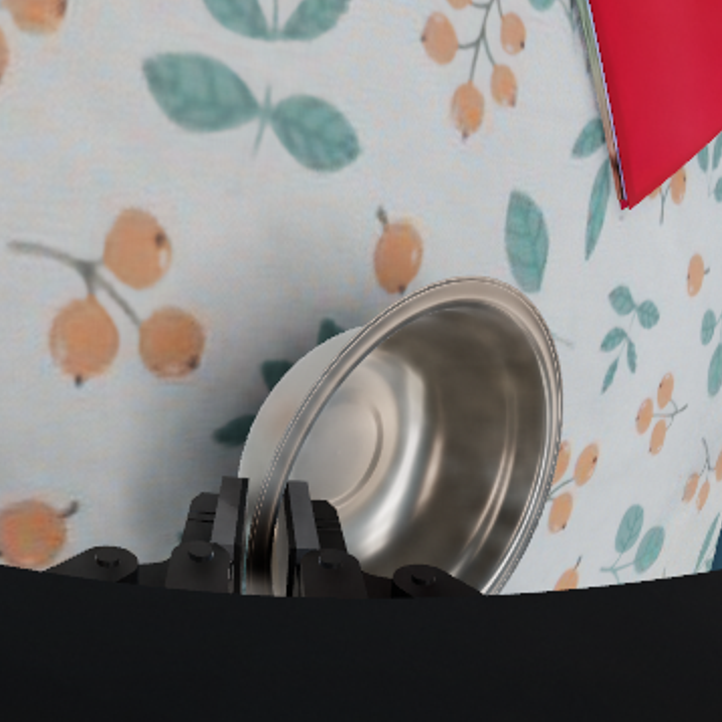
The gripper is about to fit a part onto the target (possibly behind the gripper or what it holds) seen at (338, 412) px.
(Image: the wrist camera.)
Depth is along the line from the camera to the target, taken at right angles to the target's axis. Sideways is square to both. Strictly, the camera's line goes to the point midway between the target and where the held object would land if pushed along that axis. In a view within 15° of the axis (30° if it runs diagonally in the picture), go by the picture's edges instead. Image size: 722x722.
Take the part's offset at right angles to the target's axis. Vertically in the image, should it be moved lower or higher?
Higher

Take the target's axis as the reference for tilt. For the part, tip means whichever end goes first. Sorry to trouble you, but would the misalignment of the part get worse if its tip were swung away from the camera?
No

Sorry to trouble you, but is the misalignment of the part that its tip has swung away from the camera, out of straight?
No
